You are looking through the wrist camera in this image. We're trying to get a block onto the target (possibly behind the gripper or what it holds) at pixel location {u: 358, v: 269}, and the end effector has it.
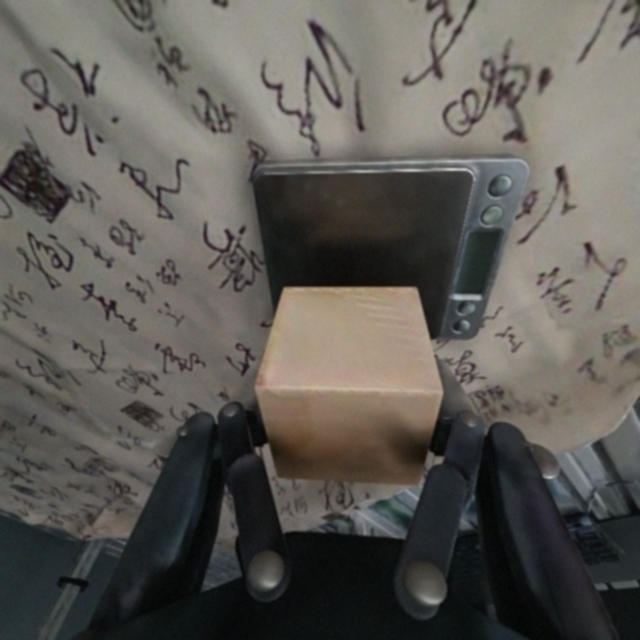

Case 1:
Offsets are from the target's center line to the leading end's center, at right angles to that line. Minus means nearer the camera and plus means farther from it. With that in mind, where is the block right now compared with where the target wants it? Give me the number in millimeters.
+19.5 mm
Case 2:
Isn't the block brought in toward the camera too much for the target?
No
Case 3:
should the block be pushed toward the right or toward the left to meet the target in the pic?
toward the right
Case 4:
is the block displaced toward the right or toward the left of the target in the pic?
toward the left
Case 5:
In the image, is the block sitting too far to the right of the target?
No
